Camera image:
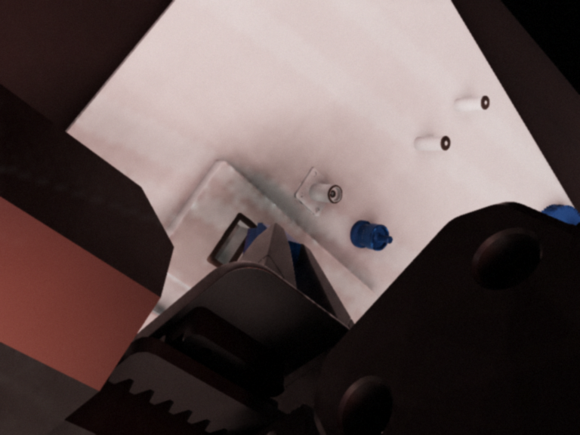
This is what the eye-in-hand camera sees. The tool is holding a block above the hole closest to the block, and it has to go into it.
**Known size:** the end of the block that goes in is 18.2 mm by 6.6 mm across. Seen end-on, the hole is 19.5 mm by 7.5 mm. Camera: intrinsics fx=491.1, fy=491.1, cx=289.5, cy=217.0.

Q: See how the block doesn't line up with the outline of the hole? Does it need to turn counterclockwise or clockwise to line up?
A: clockwise
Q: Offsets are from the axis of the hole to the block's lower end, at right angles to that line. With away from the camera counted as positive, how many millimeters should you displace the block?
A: 3.5 mm
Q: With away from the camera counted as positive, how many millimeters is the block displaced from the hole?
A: -3.5 mm
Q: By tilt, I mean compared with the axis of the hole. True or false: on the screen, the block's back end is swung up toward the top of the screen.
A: True
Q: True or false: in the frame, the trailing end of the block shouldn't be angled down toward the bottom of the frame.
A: False
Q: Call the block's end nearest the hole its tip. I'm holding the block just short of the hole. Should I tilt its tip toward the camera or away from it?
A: Toward the camera.
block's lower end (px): [250, 253]
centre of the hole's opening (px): [233, 243]
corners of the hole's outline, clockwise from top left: [240, 219], [252, 229], [226, 267], [214, 257]
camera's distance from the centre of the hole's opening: 20.8 cm
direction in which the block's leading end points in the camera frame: [-0.54, 0.04, 0.84]
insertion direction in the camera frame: [-0.56, -0.11, 0.82]
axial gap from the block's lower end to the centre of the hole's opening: 21.7 mm
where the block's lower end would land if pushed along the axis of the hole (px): [225, 244]
